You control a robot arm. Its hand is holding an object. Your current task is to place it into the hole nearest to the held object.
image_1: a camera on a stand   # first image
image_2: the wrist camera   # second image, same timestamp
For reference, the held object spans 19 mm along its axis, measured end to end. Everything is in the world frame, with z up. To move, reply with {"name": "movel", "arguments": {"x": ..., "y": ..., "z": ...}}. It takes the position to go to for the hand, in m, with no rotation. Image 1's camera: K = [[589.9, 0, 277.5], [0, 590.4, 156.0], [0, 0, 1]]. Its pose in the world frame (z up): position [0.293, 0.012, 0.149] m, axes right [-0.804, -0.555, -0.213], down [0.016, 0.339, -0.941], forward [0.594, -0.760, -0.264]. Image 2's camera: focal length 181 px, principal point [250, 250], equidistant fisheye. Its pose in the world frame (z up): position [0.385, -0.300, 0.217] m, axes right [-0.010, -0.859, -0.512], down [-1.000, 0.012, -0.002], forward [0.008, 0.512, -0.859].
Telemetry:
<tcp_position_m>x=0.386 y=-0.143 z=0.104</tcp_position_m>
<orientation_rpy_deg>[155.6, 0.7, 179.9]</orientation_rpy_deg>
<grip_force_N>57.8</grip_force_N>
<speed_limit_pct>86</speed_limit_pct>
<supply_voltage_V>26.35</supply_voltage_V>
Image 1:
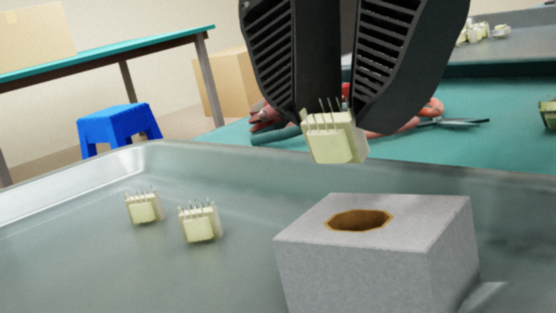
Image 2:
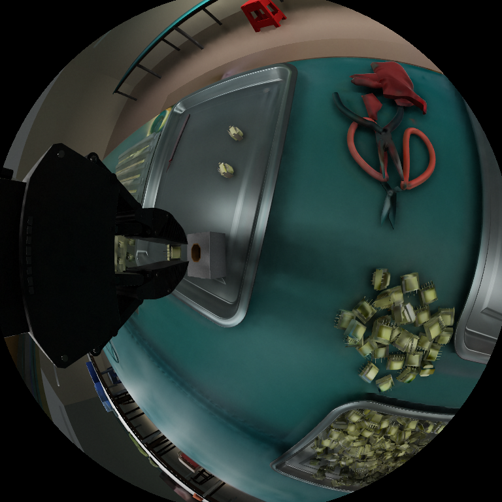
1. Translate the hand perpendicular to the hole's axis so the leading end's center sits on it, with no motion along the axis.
{"name": "movel", "arguments": {"x": 0.385, "y": -0.145, "z": 0.104}}
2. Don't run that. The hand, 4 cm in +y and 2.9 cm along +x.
{"name": "movel", "arguments": {"x": 0.415, "y": -0.103, "z": 0.104}}
